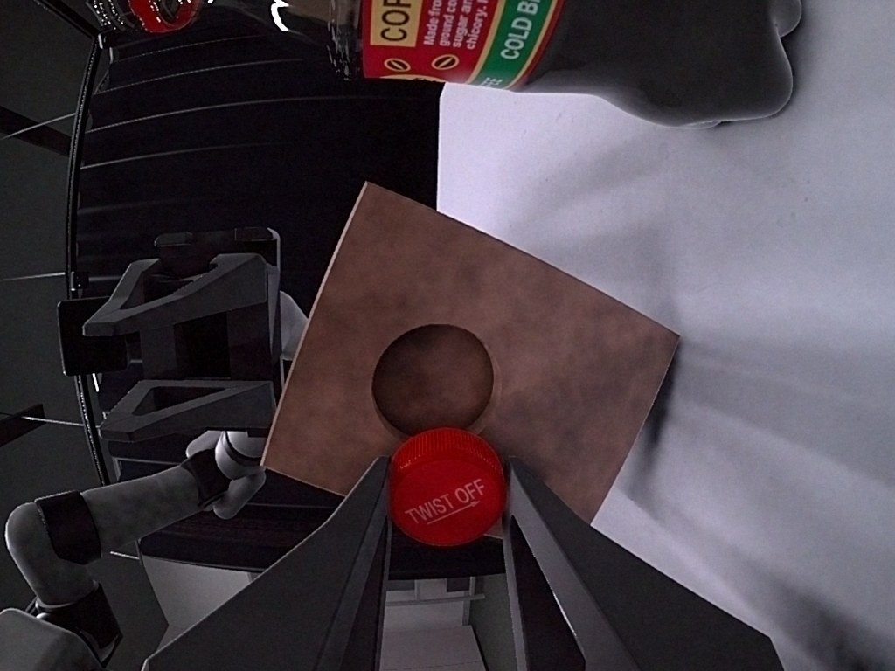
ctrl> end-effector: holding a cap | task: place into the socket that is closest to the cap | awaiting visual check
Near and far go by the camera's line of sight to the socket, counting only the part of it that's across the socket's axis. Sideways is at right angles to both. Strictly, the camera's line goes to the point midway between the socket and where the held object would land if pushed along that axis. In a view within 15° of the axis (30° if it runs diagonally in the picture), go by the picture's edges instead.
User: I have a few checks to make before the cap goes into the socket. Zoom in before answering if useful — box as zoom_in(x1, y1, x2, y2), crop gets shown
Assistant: zoom_in(180, 231, 620, 671)
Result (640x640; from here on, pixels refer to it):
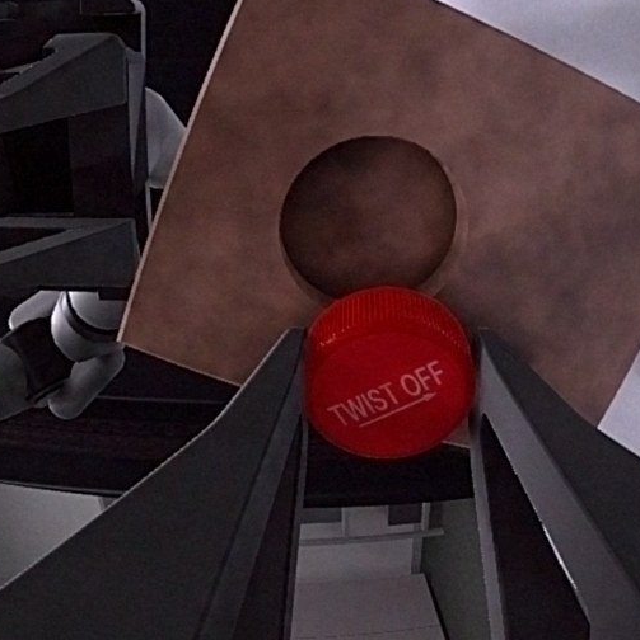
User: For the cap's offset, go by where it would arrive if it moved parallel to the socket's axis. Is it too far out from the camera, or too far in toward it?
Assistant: Too far out from the camera, 22.1 mm.
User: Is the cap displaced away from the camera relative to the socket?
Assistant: Yes
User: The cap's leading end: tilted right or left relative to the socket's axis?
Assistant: Right
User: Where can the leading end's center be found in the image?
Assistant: [385, 358]
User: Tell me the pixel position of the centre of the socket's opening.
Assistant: [375, 231]
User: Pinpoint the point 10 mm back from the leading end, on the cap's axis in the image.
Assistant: [387, 389]
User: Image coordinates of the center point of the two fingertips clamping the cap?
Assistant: [389, 353]
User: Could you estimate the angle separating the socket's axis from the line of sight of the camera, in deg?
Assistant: 18°
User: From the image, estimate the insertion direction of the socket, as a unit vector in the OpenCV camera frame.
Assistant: [-0.17, -0.14, 0.98]
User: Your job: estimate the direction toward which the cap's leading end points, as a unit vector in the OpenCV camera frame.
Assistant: [-0.04, -0.21, 0.98]
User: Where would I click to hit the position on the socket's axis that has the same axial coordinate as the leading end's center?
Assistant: [379, 238]
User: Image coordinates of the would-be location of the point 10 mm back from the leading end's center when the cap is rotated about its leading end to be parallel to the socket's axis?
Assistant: [395, 386]
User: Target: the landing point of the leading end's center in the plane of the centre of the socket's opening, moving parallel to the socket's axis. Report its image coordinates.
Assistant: [381, 347]
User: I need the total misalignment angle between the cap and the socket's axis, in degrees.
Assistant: 8°
